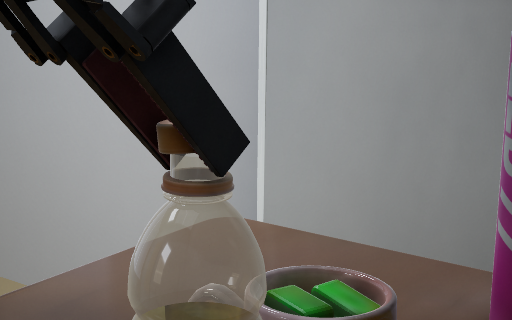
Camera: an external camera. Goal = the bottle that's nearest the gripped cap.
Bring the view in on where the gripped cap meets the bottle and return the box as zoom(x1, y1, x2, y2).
zoom(110, 100, 280, 270)
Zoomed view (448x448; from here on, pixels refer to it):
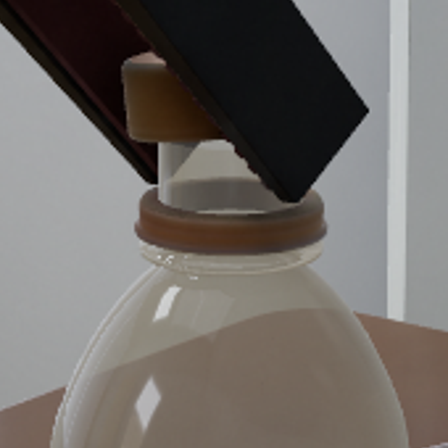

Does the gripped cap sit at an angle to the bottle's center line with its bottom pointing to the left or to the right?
Right

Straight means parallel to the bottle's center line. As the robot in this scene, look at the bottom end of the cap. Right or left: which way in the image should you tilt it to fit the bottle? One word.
left

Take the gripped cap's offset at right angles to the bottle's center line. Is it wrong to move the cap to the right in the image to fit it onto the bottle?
No

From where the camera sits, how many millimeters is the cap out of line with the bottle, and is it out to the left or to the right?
2.4 mm, to the left

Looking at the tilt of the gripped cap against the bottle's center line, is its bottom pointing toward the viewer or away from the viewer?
Toward

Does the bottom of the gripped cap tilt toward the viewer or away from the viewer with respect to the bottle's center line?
Toward

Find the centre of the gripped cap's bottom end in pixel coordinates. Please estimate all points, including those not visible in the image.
[218, 126]

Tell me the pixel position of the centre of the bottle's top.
[231, 196]

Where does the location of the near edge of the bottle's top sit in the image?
[231, 219]

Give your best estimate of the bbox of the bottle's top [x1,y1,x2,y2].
[139, 176, 322, 218]

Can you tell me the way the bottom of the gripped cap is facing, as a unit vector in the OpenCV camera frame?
[0.10, 0.98, 0.17]

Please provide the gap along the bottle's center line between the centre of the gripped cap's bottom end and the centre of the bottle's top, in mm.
12.3 mm

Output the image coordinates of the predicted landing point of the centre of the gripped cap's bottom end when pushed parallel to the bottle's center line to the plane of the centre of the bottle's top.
[218, 192]

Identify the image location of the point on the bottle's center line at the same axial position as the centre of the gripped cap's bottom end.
[231, 129]
